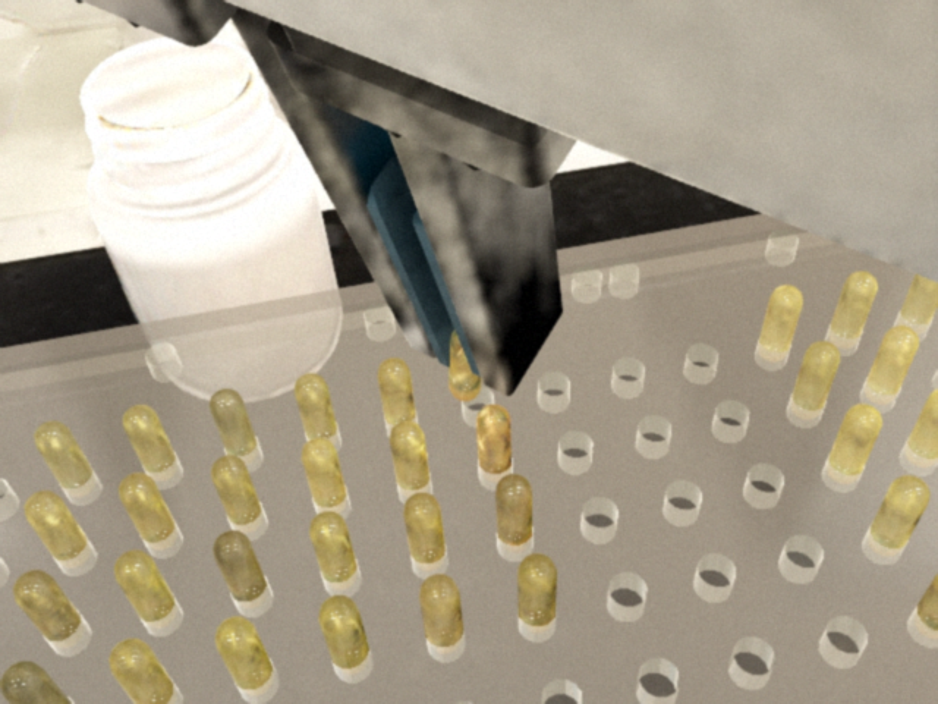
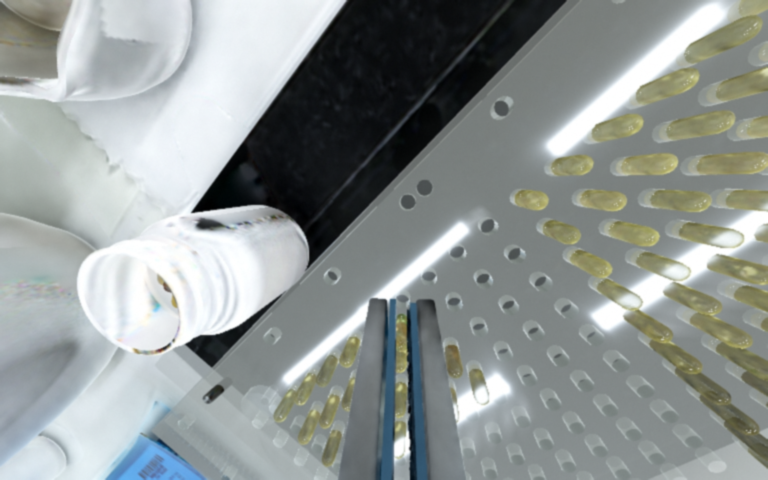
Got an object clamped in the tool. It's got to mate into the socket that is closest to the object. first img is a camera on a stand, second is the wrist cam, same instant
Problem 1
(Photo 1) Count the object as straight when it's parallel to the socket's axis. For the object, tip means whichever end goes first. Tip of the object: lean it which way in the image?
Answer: Right
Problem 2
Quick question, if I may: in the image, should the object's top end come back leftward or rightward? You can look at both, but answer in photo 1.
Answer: It should come back 3° leftward.
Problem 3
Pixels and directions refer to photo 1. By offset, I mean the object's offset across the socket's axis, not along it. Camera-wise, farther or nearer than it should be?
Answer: Nearer
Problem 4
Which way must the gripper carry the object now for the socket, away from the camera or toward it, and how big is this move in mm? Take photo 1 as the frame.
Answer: Away from the camera, 4 mm.
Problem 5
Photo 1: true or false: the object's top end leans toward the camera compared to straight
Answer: true
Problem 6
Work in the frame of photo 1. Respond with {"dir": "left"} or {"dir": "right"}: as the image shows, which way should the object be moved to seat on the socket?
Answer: {"dir": "right"}
